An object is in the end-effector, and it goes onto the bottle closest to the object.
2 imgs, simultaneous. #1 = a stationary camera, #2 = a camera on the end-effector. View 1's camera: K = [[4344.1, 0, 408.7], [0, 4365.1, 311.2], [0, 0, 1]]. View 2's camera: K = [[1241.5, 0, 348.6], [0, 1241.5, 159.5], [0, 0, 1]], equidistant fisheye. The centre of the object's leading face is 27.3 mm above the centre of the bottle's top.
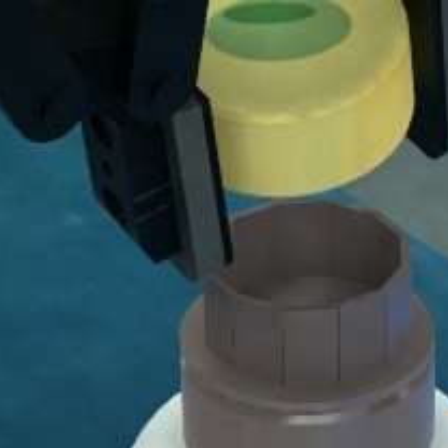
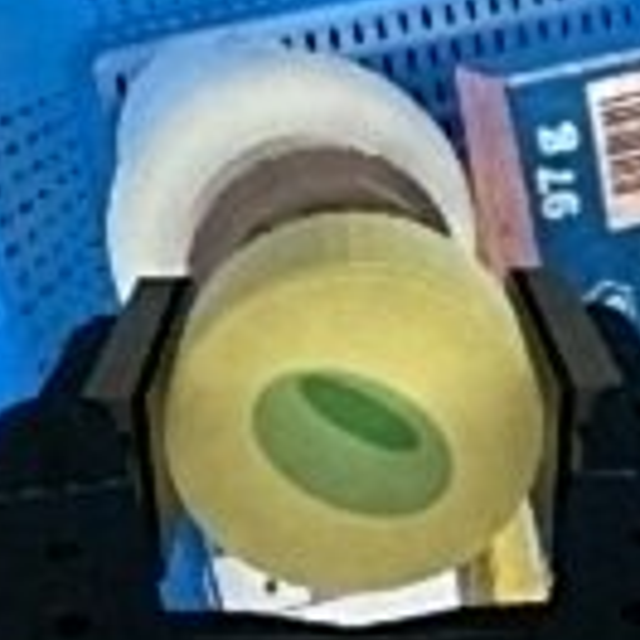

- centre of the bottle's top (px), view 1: [306, 253]
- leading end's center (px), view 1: [287, 113]
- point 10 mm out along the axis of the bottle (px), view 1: [306, 200]
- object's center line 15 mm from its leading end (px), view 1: [279, 41]
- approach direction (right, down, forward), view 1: [0.00, 0.84, 0.54]
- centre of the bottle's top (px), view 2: [341, 310]
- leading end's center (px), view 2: [352, 370]
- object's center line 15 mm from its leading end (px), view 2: [353, 432]
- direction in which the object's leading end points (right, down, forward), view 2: [-0.01, -0.28, 0.96]
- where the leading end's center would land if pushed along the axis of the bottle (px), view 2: [317, 313]
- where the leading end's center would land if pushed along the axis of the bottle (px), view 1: [290, 260]

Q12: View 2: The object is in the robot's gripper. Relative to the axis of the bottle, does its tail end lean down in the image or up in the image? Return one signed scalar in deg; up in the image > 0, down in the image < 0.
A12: -9

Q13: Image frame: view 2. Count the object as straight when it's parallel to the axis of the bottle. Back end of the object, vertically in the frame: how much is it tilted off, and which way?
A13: 9°, down

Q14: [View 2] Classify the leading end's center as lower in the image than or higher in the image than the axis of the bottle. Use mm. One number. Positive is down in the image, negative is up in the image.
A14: 0.4

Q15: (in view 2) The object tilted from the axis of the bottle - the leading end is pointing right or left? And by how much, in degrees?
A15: right, 9°

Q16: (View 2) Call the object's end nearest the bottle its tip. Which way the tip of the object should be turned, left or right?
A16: It should be turned to the left.
